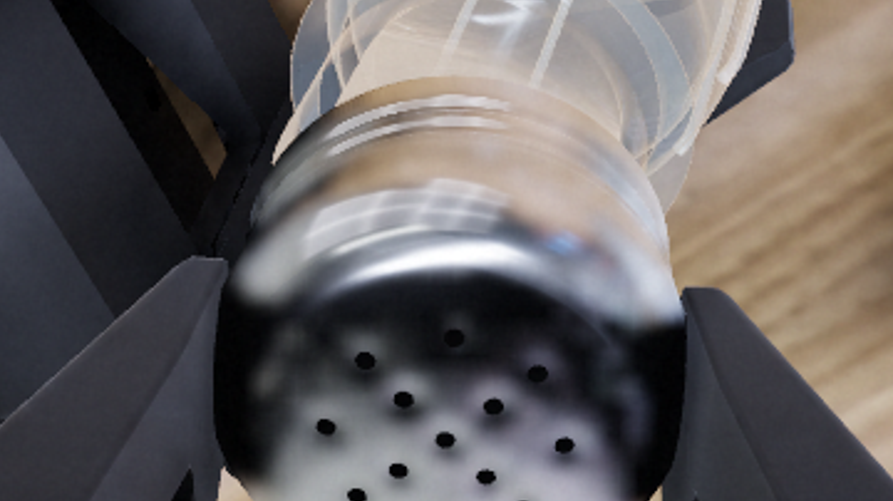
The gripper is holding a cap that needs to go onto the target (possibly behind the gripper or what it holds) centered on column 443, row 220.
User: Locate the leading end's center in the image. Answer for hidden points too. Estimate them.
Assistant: [457, 262]
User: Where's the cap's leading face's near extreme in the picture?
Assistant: [523, 84]
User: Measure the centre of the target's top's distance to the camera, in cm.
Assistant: 13.1 cm
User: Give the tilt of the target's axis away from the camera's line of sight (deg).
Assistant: 41.1°
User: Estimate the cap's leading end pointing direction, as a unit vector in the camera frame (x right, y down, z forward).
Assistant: [0.01, -0.41, 0.91]
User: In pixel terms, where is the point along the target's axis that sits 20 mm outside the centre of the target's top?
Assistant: [372, 392]
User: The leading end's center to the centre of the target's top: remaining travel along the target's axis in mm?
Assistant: 5.0 mm
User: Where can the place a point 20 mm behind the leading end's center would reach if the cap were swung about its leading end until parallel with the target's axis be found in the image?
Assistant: [385, 448]
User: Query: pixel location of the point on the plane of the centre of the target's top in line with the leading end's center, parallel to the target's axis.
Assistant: [473, 223]
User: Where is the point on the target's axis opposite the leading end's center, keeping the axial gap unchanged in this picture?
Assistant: [427, 259]
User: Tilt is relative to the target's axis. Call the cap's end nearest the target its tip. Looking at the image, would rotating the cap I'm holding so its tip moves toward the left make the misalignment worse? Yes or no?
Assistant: Yes
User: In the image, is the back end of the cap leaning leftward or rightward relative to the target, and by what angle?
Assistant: Rightward, 9.5°
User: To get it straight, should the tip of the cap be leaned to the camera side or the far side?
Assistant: Lean it 10.1° to the camera side.
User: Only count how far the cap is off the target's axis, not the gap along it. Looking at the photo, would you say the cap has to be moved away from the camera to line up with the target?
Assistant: Yes
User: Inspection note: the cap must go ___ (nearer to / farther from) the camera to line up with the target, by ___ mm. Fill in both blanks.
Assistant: Farther from, 0.9 mm
